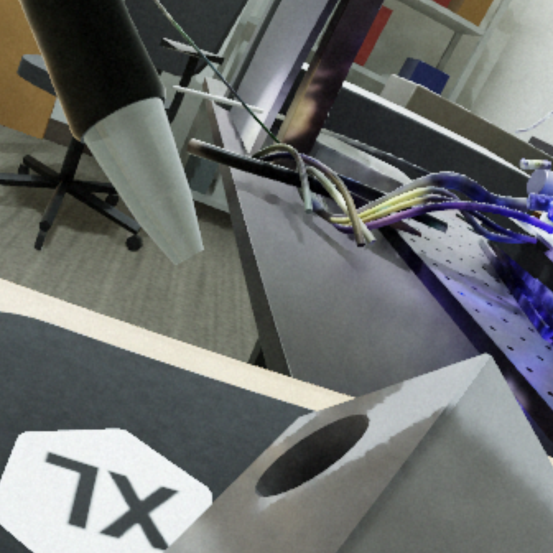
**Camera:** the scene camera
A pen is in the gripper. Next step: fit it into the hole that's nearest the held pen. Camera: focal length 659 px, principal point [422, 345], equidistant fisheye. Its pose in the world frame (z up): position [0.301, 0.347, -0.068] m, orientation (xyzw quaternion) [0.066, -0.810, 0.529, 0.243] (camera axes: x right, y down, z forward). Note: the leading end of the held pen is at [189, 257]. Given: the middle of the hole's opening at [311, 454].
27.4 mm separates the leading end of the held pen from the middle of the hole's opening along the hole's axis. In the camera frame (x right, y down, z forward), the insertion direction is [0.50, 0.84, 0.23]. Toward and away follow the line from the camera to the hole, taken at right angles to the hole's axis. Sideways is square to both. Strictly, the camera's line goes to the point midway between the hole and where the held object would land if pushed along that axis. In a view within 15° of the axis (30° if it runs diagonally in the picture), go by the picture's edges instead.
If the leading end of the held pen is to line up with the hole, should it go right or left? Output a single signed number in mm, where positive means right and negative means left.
0
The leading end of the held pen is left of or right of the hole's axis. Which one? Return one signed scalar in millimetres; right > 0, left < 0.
0
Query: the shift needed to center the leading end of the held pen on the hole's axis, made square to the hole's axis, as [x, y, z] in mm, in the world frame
[0.2, -4.7, -2.4]
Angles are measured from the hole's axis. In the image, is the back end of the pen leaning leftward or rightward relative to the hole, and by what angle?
Rightward, 4°
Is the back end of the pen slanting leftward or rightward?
It slants rightward.
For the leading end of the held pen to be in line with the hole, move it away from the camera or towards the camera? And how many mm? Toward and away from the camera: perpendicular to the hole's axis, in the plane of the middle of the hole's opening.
Away, 5 mm
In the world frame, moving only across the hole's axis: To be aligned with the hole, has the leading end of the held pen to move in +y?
No
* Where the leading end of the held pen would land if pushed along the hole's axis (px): [321, 462]
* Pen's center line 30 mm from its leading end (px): [80, 22]
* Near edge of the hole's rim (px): [323, 471]
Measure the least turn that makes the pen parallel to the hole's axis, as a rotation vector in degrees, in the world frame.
[2, 5, -1]
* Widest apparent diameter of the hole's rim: 136 px
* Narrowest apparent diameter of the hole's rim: 39 px
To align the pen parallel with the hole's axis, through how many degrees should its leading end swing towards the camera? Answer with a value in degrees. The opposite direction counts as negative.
3
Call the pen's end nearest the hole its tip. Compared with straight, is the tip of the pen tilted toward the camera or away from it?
The tip is tilted 3° away from the camera.
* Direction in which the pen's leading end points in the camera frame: [0.42, 0.87, 0.26]
